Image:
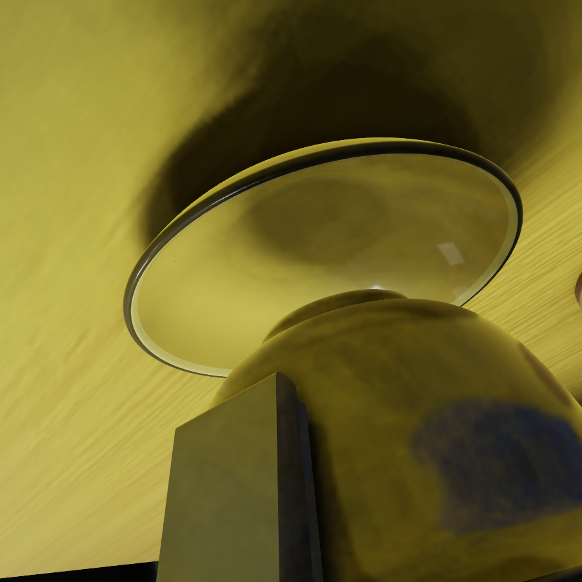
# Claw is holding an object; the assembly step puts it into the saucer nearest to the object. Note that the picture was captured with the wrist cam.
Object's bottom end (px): (336, 332)
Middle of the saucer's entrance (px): (329, 288)
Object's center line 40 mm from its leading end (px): (401, 532)
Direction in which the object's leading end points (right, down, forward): [-0.24, -0.81, 0.53]
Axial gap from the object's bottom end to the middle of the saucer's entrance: 16.8 mm
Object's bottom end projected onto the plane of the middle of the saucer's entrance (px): (316, 265)
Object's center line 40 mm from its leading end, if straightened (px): (399, 533)
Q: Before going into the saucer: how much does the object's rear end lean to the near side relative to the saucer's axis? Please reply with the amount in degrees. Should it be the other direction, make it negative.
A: 0
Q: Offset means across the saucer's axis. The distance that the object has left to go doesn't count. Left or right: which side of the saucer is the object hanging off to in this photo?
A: left
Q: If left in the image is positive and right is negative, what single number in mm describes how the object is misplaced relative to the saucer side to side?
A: +1.4 mm
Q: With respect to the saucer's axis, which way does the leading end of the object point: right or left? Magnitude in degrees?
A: 0°
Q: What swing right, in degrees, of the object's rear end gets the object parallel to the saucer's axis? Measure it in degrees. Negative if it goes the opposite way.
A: 0
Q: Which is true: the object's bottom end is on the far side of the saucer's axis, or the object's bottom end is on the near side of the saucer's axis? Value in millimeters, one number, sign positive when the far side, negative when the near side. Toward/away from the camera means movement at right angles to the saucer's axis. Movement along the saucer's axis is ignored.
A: -12.2
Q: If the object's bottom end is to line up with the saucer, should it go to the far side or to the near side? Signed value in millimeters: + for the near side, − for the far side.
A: -12.2
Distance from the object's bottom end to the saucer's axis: 12.3 mm
